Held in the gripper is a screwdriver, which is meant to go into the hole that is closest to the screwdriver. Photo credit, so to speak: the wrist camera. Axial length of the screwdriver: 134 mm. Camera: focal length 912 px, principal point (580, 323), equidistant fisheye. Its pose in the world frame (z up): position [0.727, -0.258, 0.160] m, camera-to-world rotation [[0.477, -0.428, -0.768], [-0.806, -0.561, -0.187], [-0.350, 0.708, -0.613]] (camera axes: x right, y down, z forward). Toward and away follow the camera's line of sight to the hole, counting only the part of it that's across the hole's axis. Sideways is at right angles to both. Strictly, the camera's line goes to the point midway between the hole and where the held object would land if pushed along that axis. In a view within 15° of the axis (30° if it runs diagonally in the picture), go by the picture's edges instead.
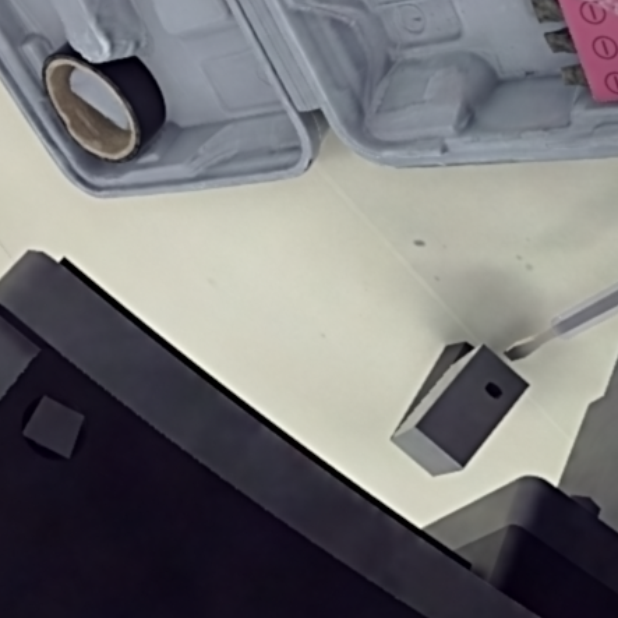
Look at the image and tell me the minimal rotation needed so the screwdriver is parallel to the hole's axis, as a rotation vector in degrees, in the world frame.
[-3, -16, 9]
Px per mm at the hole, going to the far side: 3.5
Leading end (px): (507, 356)
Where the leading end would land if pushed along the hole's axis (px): (491, 366)

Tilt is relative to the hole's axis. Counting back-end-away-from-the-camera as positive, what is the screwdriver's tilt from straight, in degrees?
18.4 degrees

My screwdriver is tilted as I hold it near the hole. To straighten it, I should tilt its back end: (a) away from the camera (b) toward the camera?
b
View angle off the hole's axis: 17.3 degrees
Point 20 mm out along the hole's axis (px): (515, 379)
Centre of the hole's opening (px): (493, 390)

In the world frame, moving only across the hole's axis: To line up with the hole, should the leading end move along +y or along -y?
-y
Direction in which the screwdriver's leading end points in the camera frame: [-0.60, 0.32, 0.74]

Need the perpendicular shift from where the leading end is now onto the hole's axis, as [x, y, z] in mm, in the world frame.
[-1.5, -3.9, 4.9]
